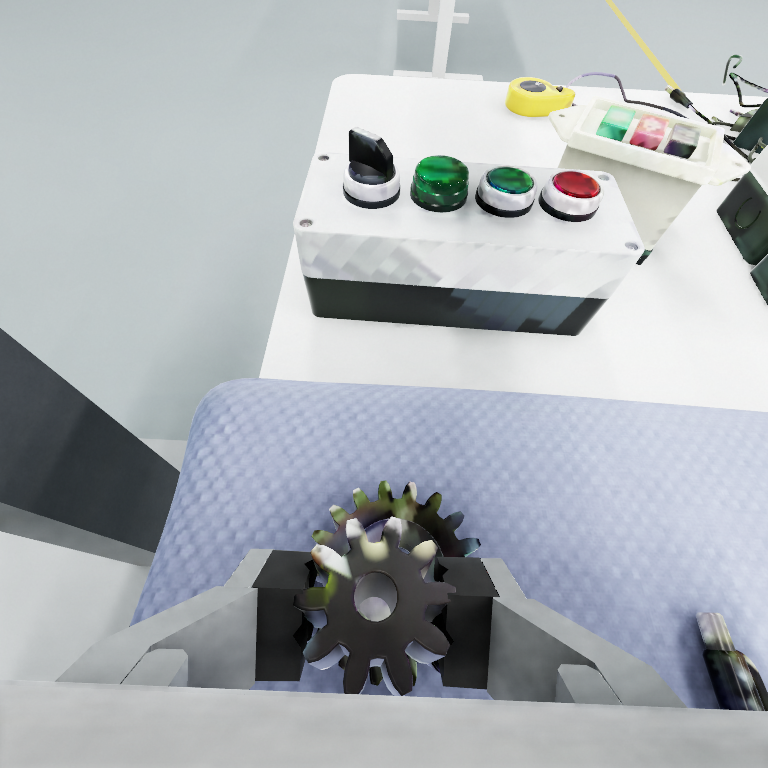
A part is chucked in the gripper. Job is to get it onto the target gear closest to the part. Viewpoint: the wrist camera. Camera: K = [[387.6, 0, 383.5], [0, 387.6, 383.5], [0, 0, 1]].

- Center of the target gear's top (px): [396, 570]
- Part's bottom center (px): [373, 616]
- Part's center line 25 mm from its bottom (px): [375, 595]
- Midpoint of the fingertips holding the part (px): [375, 580]
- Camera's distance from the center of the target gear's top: 11.5 cm
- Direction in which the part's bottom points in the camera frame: [-0.03, 0.62, 0.78]
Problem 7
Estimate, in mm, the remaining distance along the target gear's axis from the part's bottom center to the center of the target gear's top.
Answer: Hard to tell when looking along the axis: about 3 to 15 mm. A side view would help.
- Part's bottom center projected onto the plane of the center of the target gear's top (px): [373, 617]
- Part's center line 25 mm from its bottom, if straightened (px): [375, 614]
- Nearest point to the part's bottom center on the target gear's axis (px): [398, 566]
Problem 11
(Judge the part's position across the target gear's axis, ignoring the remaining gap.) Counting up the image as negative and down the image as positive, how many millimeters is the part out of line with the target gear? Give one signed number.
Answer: +10.7 mm
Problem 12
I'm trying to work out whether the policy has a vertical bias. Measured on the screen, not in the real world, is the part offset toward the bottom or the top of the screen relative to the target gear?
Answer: Bottom
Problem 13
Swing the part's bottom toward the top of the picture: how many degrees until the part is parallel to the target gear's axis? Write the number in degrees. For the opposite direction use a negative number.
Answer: 7
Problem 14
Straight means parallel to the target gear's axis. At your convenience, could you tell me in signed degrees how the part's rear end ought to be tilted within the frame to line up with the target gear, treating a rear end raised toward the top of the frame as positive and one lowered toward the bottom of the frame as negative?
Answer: -7°
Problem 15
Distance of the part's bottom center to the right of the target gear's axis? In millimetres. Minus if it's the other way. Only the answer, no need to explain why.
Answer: -5.9
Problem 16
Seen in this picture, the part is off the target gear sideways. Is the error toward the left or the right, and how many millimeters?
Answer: Toward the left, 5.9 mm
